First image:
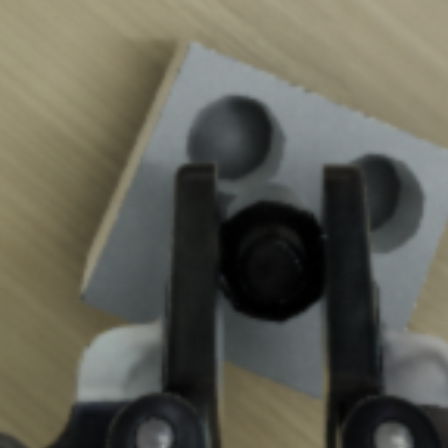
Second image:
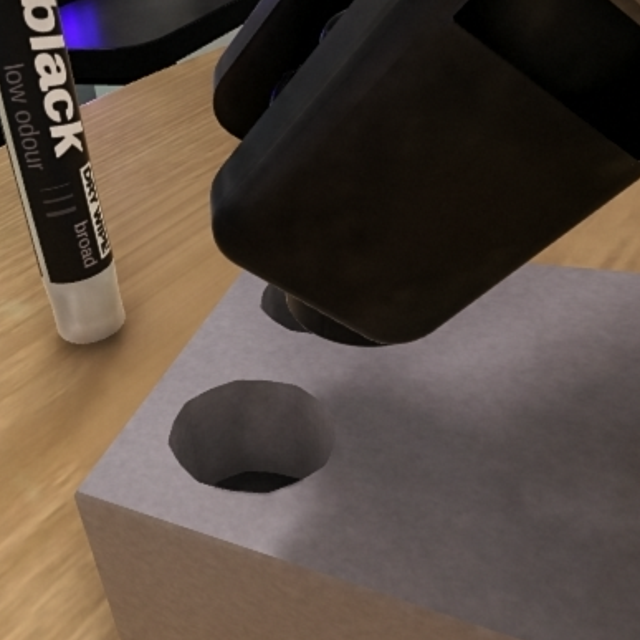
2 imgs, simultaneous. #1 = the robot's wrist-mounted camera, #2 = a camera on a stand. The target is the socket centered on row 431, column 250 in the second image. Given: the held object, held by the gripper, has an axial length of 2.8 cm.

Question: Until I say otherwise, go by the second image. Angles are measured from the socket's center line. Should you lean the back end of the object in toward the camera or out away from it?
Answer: away

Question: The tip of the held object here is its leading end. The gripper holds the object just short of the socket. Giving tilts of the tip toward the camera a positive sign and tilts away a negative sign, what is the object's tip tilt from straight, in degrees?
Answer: -7°

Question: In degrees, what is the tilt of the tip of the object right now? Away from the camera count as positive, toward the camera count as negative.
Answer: +7°

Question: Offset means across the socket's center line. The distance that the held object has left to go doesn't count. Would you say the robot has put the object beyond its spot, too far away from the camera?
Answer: Yes

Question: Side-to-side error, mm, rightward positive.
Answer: 12.7 mm

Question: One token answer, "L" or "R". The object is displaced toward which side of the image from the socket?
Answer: R
